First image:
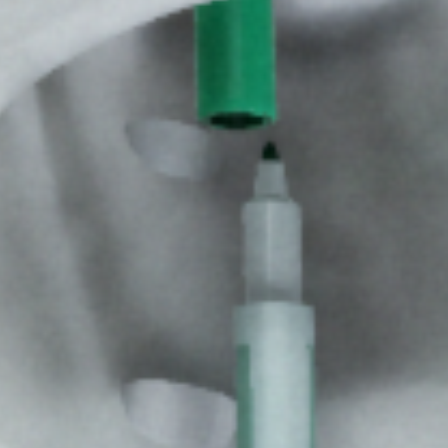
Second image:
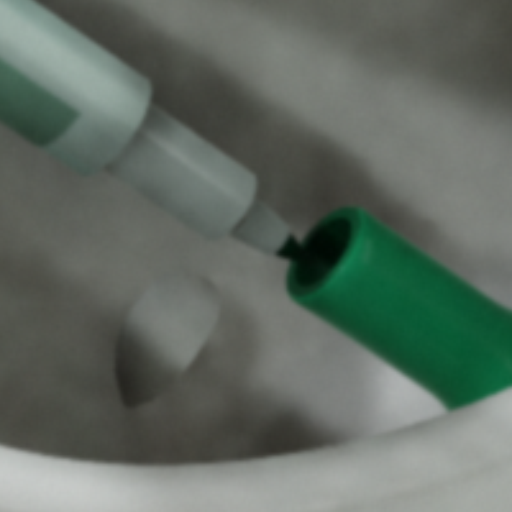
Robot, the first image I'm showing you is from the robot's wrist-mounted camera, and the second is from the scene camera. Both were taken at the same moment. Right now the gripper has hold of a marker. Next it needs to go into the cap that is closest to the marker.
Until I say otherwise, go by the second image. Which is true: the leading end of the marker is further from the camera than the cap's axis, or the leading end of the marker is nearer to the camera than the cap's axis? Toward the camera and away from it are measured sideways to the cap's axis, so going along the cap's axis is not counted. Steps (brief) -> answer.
The second image: leading end at (302, 257), cap at (322, 251)
The first image: leading end at (269, 141), cap at (237, 120)
Let g be the gap along the axis, d the offset away from the second image's camera, and s the offset downward in the second image
s ≈ 1.4 mm
In the second image it looks 1.1 mm out along the axis: 0.9 g + 0.44 d = 1.1
In the first image it looks 4.0 mm across the axis (right is positive): -0.74 d + 0.68 s = 4.0
Solving: g = 3.2 mm, d = -4.1 mm
Answer: Nearer
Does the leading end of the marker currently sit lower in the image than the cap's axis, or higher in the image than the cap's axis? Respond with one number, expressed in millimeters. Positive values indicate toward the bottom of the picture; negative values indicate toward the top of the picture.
1.4
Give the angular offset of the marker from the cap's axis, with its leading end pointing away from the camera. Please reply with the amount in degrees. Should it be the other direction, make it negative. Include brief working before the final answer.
Leading end at (302, 257)
30 mm back along its center line: (34, 73)
If it were straight, that would be at (33, 73)
The difference has a component of 0.6 px nearer to the camera
At about 3.7 px/mm, that's 0.6 / 3.7 = 0.2 mm
Its tail end leans asin(0.2 / 30) = 0° that way
Answer: 0
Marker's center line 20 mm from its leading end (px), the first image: (273, 296)
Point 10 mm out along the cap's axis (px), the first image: (239, 195)
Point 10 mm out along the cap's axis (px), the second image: (237, 193)
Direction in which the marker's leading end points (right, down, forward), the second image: [0.82, 0.51, 0.27]
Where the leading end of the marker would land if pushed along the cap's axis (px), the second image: (330, 277)
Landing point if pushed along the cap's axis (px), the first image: (268, 116)
